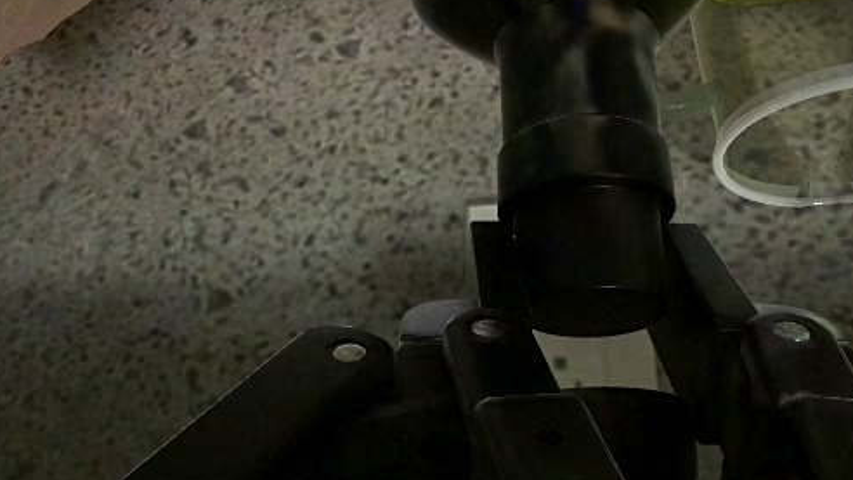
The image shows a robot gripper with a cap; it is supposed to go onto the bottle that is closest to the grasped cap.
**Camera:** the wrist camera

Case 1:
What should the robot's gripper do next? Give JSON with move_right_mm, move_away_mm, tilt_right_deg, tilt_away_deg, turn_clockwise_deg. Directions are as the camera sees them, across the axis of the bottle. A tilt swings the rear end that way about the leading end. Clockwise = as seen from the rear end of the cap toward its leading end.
{"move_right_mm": 0.3, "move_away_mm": -5.4, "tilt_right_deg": 0, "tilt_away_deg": -2, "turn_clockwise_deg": 0}
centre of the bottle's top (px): (591, 315)
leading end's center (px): (595, 407)
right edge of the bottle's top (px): (670, 312)
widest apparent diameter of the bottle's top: 154 px
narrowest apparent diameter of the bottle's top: 51 px
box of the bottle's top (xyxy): [515, 287, 669, 339]
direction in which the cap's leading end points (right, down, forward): [0.02, -0.90, 0.43]
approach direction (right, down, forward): [0.03, -0.89, 0.45]
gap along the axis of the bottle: 13.7 mm
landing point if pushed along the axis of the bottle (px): (590, 326)
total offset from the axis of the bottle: 5.4 mm
